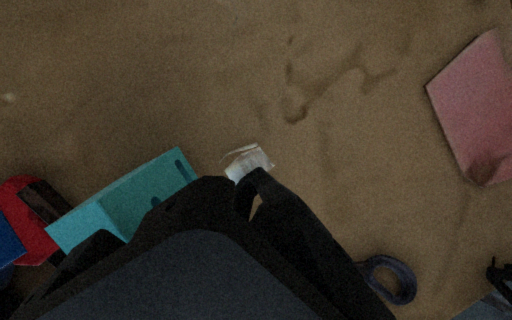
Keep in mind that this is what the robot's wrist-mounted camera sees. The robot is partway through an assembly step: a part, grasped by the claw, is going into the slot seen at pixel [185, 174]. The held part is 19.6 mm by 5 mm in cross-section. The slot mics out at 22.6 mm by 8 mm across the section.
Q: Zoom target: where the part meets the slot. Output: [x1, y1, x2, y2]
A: [150, 140, 290, 280]
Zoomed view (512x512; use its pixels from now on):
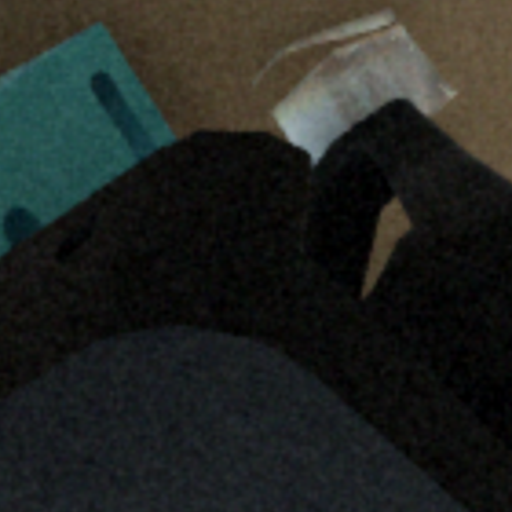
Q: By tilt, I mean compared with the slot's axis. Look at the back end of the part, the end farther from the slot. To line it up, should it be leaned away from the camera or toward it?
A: Toward it
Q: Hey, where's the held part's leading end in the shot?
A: (293,144)
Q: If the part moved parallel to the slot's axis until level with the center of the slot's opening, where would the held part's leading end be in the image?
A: (144,216)
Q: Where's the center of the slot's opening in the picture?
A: (129,126)
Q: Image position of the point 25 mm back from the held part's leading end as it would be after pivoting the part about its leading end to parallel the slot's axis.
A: (428,79)
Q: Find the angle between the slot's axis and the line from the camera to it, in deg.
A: 60 degrees
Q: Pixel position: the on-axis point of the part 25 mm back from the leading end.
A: (424,65)
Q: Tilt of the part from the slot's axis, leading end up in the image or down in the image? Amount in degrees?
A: down, 5 degrees
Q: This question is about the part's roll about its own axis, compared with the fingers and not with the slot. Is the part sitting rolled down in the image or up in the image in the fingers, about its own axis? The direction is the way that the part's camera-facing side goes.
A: up
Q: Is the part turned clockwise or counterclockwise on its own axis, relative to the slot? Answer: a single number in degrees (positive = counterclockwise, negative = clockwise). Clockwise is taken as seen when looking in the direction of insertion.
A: +4
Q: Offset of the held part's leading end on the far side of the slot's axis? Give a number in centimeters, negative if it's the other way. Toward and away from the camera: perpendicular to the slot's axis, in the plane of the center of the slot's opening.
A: -0.93
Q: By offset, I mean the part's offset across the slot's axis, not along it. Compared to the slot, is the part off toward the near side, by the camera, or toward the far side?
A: Toward the near side, 9.3 mm.
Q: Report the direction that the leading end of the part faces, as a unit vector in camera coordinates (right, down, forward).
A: [-0.85, 0.52, 0.01]
